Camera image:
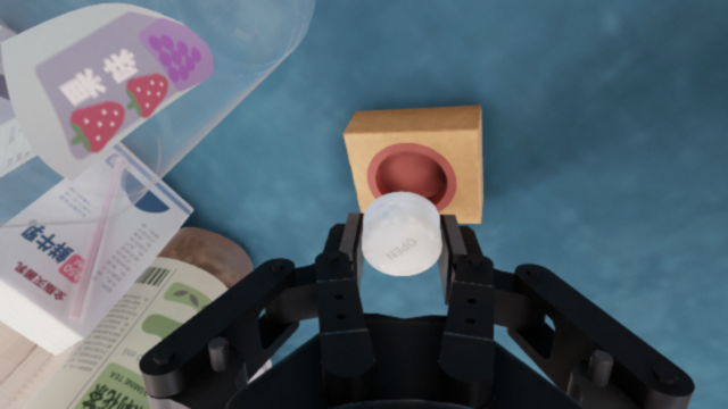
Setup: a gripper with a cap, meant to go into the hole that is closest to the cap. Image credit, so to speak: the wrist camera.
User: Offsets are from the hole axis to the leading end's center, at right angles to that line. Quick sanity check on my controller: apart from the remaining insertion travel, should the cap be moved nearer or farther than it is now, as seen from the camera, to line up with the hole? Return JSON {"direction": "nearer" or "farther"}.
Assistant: {"direction": "nearer"}

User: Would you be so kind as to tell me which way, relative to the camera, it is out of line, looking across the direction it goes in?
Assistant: Away from the camera

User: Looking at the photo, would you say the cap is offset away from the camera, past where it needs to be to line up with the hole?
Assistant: Yes

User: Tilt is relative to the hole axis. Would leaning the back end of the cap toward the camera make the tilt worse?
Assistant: Yes

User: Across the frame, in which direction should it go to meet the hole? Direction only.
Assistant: left

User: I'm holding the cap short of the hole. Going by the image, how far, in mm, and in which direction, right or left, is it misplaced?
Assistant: 1.0 mm, right

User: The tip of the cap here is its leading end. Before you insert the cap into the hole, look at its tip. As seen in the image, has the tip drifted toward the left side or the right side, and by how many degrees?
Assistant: The left side, 11 degrees

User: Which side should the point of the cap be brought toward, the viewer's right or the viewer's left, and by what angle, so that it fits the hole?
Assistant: The viewer's right, 11°

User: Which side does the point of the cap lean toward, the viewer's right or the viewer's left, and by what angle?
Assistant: The viewer's left, 11°
